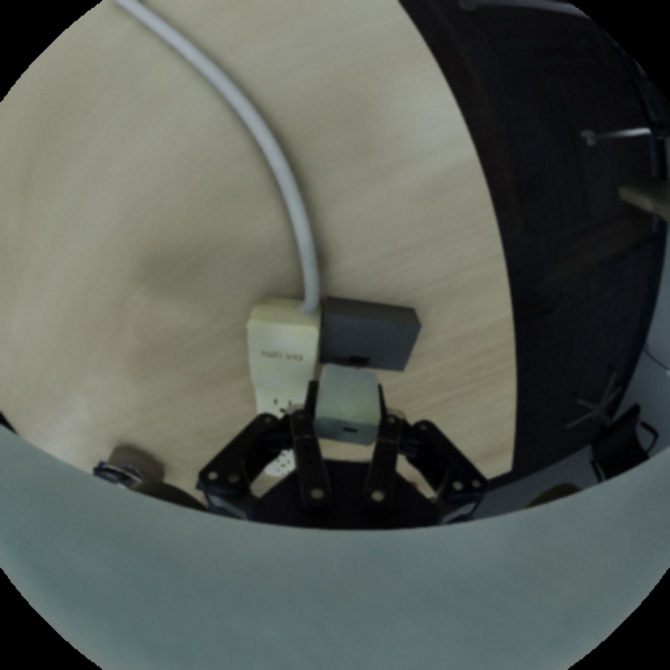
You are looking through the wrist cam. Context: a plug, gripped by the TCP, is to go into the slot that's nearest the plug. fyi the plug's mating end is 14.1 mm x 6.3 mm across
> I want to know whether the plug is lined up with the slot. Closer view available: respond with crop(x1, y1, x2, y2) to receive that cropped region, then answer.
crop(280, 300, 420, 440)
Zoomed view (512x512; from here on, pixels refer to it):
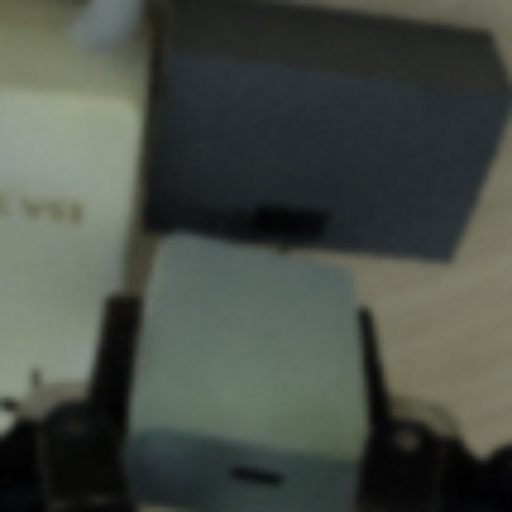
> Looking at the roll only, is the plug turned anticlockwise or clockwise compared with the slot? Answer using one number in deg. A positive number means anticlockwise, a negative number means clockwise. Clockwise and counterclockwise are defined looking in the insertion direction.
-6
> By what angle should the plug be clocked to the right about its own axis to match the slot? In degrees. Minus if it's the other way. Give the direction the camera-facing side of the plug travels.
-6
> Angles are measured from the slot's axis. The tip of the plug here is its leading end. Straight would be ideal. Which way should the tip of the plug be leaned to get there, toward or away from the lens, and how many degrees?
Toward the lens, 4°
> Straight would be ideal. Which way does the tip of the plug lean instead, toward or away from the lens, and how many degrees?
Away from the lens, 4°
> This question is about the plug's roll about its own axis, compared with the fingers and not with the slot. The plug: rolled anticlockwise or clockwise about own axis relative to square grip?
Clockwise
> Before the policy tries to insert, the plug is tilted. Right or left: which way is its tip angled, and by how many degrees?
Right, 2 degrees
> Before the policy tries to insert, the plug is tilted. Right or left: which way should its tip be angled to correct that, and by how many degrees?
Left, 2 degrees
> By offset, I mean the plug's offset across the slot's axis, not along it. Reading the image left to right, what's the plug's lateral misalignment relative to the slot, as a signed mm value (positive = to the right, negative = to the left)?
-8.4 mm
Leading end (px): x=250, y=239
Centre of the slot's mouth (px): x=290, y=221
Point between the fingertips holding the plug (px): x=236, y=336
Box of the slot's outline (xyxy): [250, 204, 329, 238]
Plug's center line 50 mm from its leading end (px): x=248, y=425
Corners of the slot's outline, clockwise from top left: x=256, y=204, x=329, y=212, x=322, y=238, x=250, y=231
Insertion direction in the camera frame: [0.00, -0.60, 0.80]
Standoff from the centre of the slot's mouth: 3.0 mm
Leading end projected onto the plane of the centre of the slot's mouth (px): x=249, y=229
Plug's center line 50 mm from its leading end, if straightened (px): x=259, y=439
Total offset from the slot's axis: 8.5 mm
